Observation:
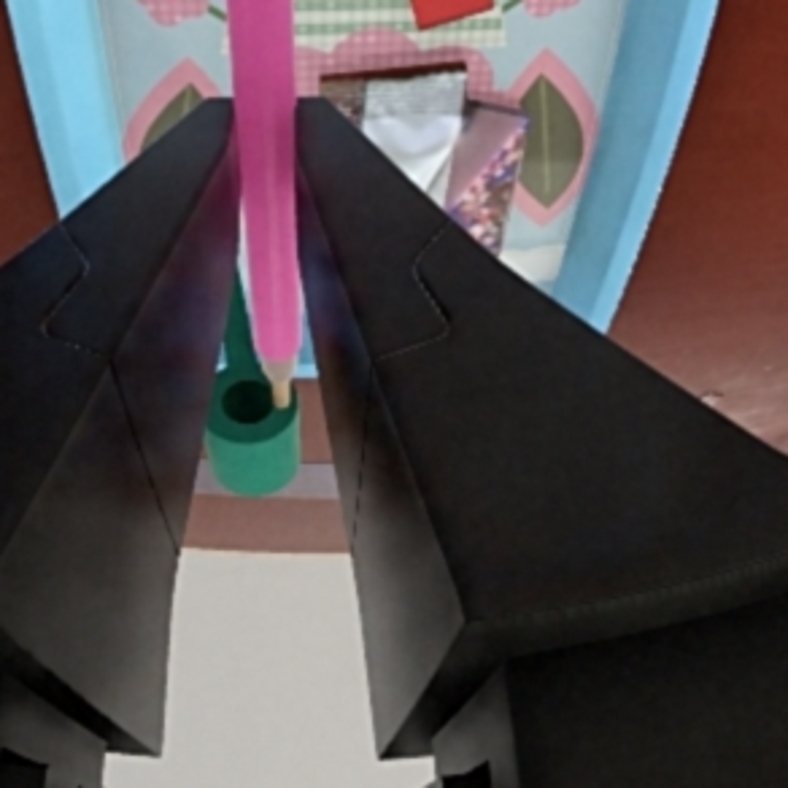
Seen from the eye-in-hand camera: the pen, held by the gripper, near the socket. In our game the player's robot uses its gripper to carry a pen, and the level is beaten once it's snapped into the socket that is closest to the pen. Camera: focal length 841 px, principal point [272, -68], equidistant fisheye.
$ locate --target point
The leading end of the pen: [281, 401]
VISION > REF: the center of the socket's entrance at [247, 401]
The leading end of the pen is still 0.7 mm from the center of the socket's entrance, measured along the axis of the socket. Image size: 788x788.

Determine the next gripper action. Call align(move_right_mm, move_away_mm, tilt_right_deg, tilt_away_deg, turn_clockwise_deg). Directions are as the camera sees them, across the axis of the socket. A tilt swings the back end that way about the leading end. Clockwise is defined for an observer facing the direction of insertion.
align(-5.7, 1.0, 0, 0, 0)
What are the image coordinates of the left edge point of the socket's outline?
[220, 403]
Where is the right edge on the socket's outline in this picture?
[274, 399]
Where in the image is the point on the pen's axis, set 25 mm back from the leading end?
[276, 320]
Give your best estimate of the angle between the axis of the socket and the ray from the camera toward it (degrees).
30.7
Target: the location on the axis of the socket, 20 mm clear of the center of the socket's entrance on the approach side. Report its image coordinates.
[240, 338]
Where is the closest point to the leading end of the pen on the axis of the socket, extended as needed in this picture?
[247, 399]
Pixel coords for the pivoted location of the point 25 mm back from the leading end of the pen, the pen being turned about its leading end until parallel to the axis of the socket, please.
[276, 319]
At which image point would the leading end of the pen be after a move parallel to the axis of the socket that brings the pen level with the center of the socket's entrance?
[281, 403]
